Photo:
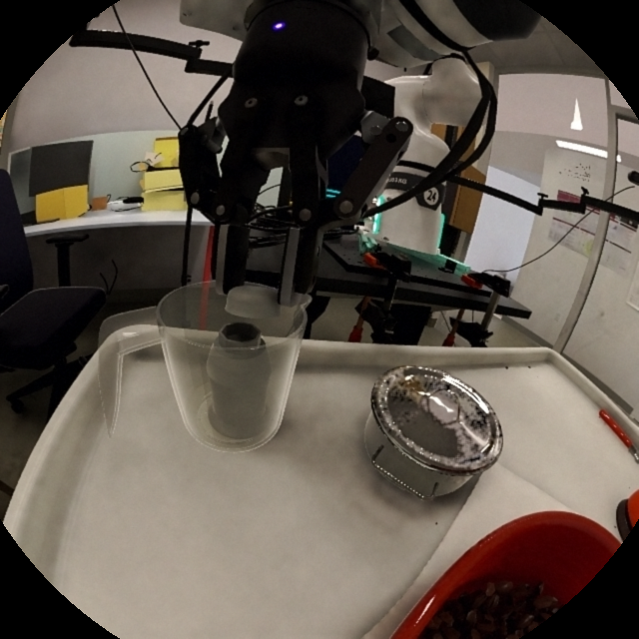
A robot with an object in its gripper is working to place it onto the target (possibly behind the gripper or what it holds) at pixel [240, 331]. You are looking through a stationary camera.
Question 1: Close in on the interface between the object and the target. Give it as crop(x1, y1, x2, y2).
crop(200, 270, 310, 380)
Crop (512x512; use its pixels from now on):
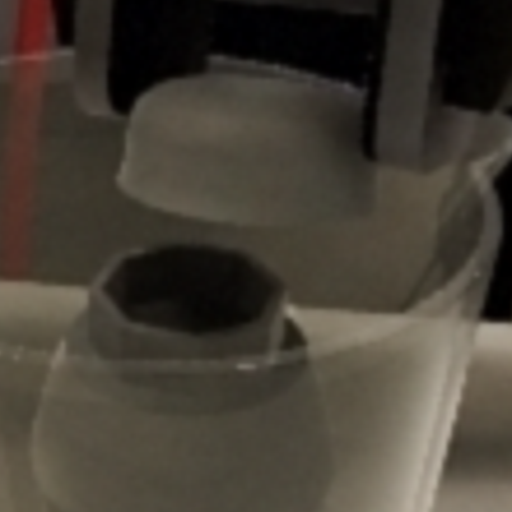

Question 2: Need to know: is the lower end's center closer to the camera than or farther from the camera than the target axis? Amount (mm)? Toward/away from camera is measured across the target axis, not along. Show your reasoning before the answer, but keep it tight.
Lower end at [250, 187], target at [188, 287]
Gap along the axis ≈ 14.7 mm
Pushed straight on, it lands at [242, 299]
Its miss has a component of 8.7 px closer to the camera
Scale that way ≈ 4.34 px/mm
Offset = 8.7 / 4.34 = 2.0 mm
Answer: Closer, 2.0 mm

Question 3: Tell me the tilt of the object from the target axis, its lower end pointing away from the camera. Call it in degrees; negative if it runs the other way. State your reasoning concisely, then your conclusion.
If it were straight, the object would be seen about 64° from end-on
It's seen about 75° from end-on
Its rear end leans 75 - 64 = 11° farther from the camera, so its lower end points closer to the camera
Answer: -11

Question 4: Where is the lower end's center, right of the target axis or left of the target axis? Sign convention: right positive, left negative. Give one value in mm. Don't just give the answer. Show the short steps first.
Lower end at [250, 187], target at [188, 287]
Gap along the axis ≈ 14.7 mm
Pushed straight on, it lands at [242, 299]
Its miss has a component of 53.7 px right
Scale that way ≈ 8.45 px/mm
Offset = 53.7 / 8.45 = 6.4 mm
Answer: 6.4

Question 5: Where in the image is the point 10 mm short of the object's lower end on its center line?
[258, 99]

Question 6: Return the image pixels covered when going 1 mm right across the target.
8.4

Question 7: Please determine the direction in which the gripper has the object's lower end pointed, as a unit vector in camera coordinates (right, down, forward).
[-0.15, 0.95, 0.26]

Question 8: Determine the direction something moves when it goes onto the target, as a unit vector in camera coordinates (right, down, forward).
[-0.18, 0.88, 0.43]

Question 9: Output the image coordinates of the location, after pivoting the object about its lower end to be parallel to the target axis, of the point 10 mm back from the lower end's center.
[257, 104]

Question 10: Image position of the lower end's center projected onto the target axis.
[194, 175]
